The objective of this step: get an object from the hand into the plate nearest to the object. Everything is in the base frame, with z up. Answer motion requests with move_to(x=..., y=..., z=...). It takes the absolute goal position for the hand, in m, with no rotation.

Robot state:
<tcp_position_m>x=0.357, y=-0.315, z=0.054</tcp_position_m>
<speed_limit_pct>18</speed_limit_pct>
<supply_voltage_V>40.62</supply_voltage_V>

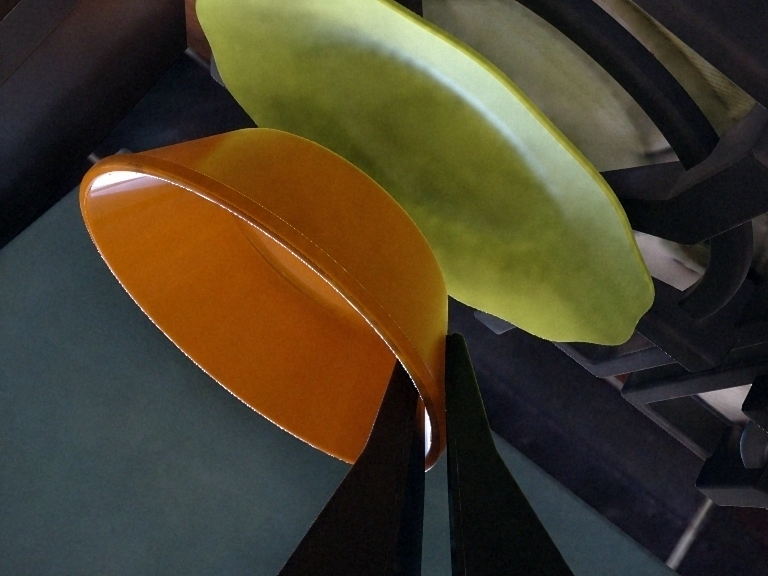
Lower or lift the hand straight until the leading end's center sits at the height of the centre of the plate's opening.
move_to(x=0.357, y=-0.315, z=0.039)

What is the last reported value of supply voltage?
40.62 V

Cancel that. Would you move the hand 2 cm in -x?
move_to(x=0.337, y=-0.315, z=0.054)
